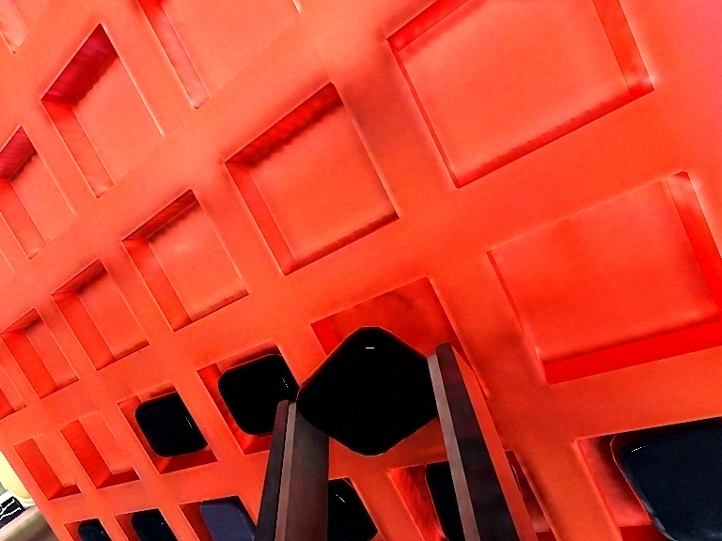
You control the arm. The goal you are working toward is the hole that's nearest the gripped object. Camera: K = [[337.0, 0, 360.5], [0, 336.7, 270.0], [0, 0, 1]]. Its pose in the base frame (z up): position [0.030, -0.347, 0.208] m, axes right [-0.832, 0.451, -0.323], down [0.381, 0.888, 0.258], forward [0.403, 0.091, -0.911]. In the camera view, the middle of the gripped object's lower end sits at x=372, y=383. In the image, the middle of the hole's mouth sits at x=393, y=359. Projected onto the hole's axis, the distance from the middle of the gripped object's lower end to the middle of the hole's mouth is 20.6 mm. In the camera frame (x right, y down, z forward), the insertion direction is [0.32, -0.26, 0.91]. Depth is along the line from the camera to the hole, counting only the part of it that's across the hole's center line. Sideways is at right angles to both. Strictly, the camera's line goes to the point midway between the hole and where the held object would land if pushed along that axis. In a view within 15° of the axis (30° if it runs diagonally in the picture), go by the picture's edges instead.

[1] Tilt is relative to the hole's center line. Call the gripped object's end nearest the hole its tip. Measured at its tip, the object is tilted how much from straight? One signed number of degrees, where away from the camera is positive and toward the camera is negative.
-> -7°
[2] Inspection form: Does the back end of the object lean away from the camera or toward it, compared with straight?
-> The back end leans 7° away from the camera.
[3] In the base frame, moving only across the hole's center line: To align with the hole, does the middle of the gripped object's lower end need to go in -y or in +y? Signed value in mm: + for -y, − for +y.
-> -3.1
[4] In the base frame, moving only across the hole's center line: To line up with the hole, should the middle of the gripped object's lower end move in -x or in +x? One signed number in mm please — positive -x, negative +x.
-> 0.2
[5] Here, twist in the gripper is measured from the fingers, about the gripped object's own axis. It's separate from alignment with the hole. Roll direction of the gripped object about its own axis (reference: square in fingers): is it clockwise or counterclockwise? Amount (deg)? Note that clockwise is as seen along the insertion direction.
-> counterclockwise, 23 degrees
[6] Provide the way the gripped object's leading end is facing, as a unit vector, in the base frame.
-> [0.05, -0.24, -0.97]
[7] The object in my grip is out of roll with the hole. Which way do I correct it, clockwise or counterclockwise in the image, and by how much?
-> Clockwise, by 23°.
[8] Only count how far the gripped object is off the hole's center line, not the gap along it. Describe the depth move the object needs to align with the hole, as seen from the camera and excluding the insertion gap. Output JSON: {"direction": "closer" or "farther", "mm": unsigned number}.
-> {"direction": "farther", "mm": 1.8}
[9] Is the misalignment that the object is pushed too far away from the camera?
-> No
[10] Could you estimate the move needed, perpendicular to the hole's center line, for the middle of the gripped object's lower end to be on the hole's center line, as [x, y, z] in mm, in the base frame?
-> [-0.2, 3.1, 0.0]
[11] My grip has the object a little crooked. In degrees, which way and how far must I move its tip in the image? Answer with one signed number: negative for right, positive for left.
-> -12°
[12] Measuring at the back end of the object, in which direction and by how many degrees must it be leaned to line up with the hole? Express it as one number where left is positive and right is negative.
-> +12°
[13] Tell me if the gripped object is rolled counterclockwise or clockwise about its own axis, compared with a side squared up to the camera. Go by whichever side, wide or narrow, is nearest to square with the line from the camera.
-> clockwise
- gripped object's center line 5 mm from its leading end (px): x=370, y=396
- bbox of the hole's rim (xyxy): [309, 275, 488, 427]
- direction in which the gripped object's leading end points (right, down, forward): [0.16, -0.44, 0.88]
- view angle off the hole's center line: 33 degrees
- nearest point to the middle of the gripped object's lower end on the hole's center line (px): x=377, y=392
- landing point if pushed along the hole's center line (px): x=388, y=351
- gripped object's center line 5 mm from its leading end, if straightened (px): x=367, y=393
